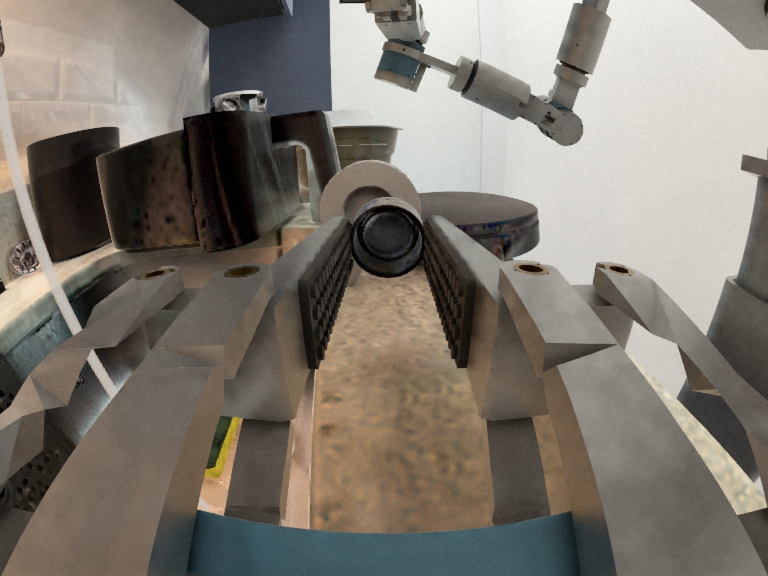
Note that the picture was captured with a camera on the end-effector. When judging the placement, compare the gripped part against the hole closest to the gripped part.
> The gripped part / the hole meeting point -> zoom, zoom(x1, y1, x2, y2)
zoom(320, 120, 500, 300)
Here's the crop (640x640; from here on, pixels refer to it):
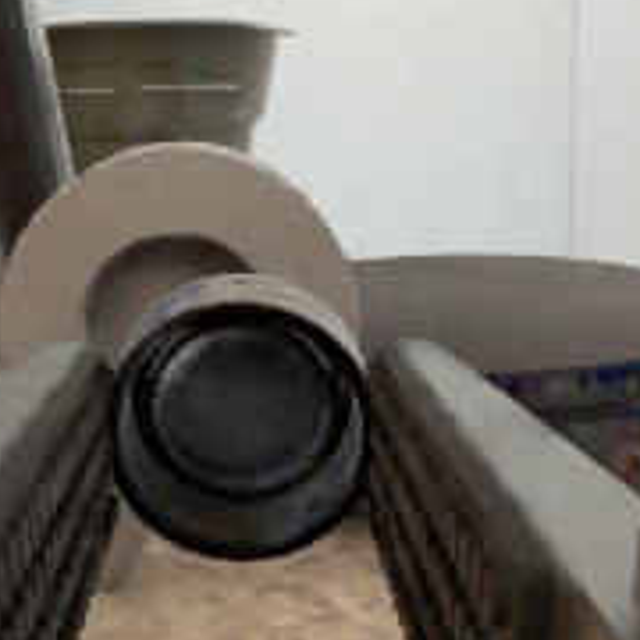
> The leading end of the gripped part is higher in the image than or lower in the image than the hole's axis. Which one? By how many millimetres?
2.8 mm higher
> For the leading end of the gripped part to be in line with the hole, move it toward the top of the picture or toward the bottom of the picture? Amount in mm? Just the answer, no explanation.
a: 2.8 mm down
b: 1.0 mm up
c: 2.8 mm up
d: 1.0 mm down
a
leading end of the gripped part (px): (241,393)
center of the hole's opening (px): (176,329)
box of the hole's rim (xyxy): [78, 233, 275, 422]
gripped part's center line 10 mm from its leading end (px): (240,423)
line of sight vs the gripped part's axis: 19°
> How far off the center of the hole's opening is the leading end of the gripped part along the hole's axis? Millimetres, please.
Hard to tell when looking along the axis: roughly 46 to 66 mm. A look from the side would settle it.
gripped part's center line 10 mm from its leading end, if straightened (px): (241,417)
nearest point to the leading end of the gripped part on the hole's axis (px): (157,416)
